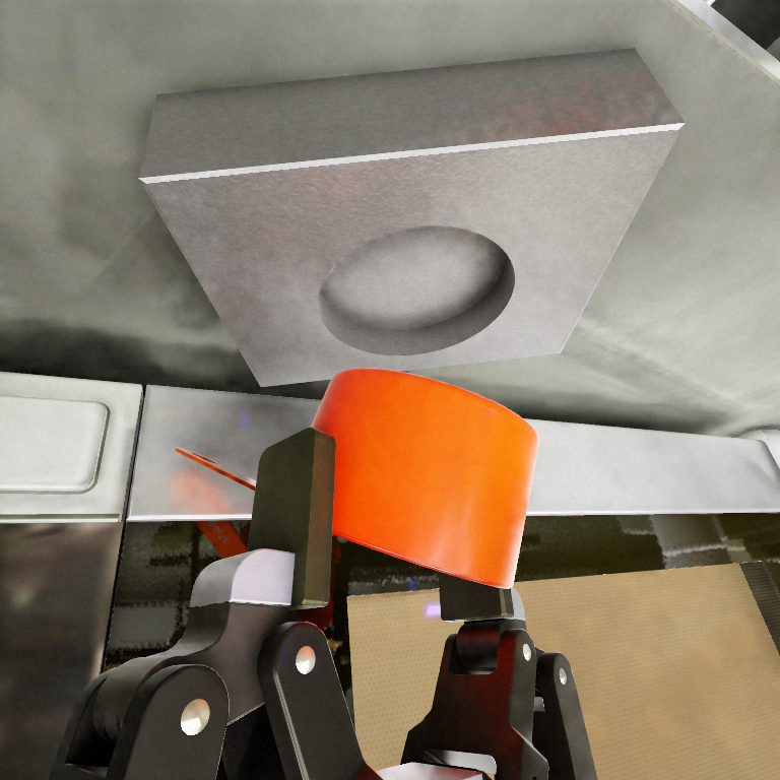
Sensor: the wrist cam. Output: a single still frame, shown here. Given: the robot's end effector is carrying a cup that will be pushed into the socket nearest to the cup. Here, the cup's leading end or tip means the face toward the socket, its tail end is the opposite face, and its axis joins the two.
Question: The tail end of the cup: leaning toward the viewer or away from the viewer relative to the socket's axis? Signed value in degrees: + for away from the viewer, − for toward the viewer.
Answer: 10
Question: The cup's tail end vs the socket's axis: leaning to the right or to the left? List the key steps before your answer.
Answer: Leading end at [433, 408]
30 mm back along its center line: [402, 510]
If it were straight, that would be at [451, 512]
The difference has a component of 49.5 px to the left
At about 3.75 px/mm, that's 49.5 / 3.75 = 13.2 mm
Its tail end leans asin(13.2 / 30) = 26° that way, so its leading end points to the right
Final answer: Left
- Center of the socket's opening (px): [416, 302]
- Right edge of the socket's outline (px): [514, 283]
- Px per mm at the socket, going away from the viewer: 1.9
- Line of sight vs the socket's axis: 52°
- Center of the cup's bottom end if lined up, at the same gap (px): [435, 408]
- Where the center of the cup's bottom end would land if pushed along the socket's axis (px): [414, 302]
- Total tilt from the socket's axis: 28°
